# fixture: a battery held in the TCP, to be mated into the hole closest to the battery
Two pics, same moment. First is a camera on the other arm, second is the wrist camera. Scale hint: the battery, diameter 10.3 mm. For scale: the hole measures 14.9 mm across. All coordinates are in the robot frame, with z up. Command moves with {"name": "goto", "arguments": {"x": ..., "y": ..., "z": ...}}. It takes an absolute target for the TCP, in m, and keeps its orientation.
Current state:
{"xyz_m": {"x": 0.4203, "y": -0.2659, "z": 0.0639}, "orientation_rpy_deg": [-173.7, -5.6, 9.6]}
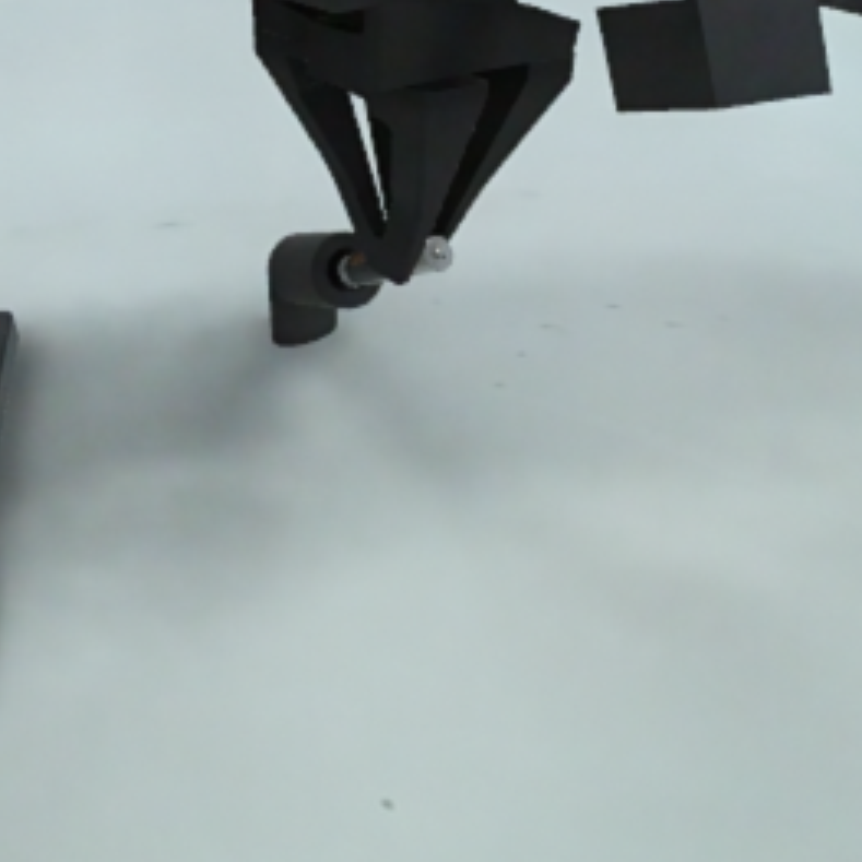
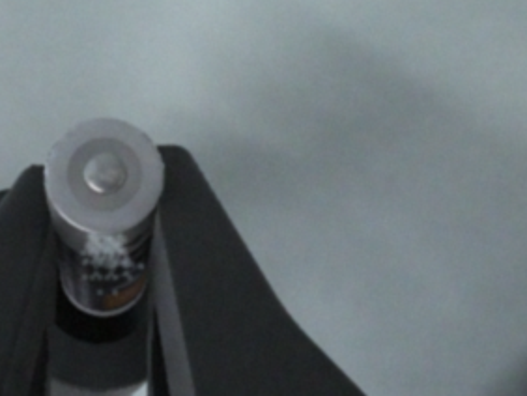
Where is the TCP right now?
{"x": 0.4203, "y": -0.2659, "z": 0.0639}
